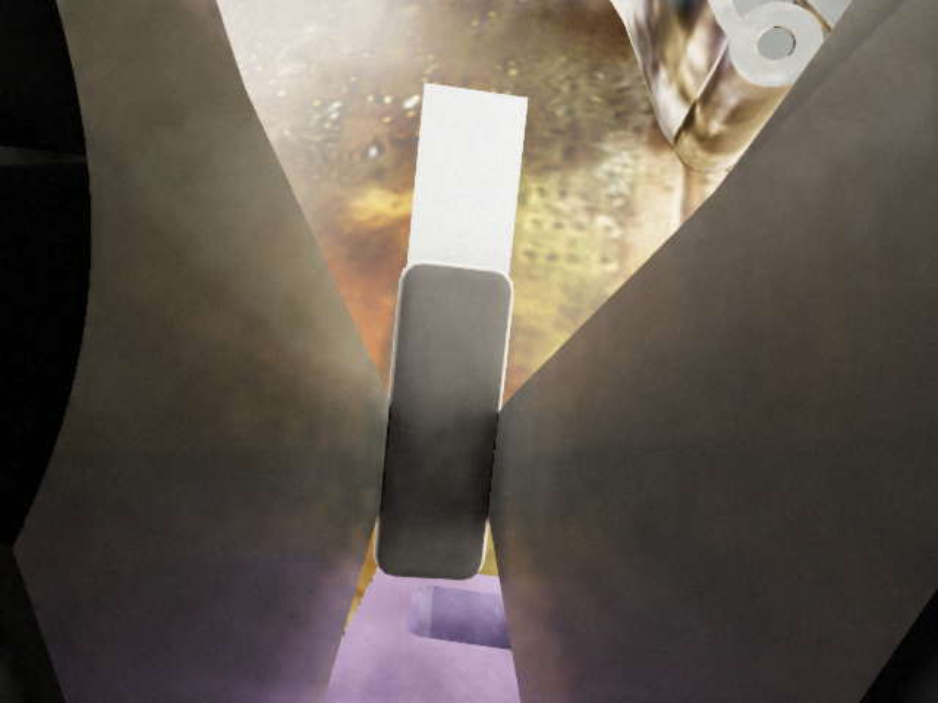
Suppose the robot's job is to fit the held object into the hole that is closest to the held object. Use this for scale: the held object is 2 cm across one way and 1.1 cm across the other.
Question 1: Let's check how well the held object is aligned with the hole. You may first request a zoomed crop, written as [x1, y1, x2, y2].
[180, 123, 760, 703]
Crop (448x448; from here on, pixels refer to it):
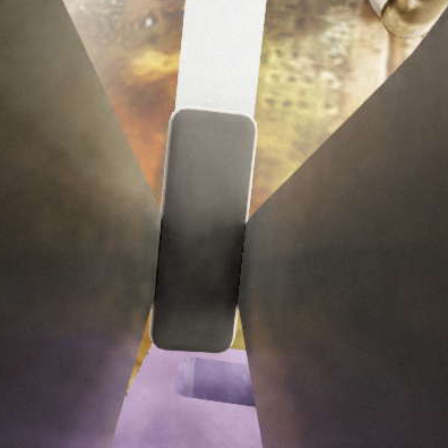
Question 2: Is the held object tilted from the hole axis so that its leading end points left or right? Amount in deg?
1° left
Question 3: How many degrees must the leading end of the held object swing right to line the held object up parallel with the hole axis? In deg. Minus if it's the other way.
1
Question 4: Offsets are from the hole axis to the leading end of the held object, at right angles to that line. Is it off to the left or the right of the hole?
left
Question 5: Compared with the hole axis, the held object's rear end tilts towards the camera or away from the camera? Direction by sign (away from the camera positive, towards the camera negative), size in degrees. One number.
3
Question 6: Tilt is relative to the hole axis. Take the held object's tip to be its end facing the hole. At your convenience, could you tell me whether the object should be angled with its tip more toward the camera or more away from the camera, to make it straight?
Away
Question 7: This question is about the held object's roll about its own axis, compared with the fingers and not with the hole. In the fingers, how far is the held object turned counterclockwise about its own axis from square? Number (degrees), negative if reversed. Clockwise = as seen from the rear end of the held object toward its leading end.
1
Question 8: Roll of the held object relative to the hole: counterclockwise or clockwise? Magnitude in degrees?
10° counterclockwise
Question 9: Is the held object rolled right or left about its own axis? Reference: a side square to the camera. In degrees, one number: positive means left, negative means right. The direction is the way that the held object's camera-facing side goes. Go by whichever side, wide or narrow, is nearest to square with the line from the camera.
-3
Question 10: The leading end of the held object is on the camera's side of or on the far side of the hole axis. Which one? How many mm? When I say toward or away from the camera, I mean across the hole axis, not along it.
0.4 mm to the camera's side
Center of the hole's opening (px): (225,380)
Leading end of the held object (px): (190,345)
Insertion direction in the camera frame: [-0.08, 0.99, 0.10]
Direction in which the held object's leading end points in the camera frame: [-0.10, 0.99, 0.06]
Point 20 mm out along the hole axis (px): (232,301)
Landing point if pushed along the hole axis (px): (188,378)
